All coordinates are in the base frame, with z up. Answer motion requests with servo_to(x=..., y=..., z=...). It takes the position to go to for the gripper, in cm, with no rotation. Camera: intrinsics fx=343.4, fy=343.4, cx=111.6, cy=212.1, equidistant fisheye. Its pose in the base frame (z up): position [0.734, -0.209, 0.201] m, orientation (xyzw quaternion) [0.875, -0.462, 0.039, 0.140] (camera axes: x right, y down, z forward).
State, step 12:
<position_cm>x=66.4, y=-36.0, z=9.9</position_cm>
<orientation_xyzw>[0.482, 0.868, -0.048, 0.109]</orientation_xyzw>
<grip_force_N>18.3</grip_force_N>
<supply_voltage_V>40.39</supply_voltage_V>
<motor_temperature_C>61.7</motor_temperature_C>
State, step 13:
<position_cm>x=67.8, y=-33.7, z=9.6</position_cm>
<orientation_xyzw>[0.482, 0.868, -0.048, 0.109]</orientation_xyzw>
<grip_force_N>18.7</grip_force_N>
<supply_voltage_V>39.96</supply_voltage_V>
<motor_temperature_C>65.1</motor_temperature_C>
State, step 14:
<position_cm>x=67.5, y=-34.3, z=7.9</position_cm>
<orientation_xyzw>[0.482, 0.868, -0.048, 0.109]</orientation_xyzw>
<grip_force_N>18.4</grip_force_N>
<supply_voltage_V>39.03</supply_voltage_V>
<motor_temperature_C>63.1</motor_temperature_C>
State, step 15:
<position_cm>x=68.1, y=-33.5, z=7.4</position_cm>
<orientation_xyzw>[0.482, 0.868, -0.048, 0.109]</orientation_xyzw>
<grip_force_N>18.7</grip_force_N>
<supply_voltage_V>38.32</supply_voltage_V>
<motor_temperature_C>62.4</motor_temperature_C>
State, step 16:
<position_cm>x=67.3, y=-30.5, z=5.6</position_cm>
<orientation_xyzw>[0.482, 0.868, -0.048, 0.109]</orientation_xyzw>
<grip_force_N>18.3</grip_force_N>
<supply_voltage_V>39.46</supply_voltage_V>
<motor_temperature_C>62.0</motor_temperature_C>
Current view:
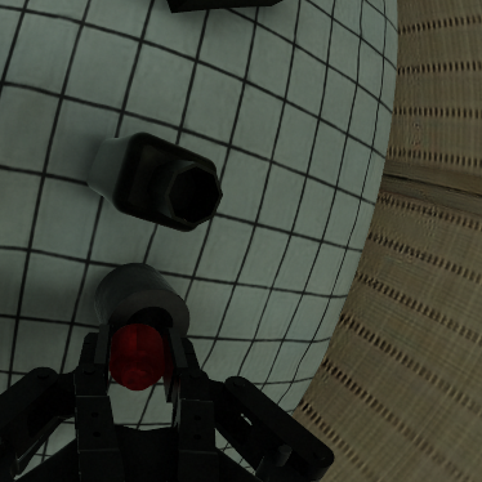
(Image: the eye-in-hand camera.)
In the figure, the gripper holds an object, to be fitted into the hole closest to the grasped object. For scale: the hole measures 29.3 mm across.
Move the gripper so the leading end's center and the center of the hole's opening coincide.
servo_to(x=68.1, y=-31.2, z=4.6)

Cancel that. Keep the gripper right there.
servo_to(x=67.3, y=-30.5, z=5.6)
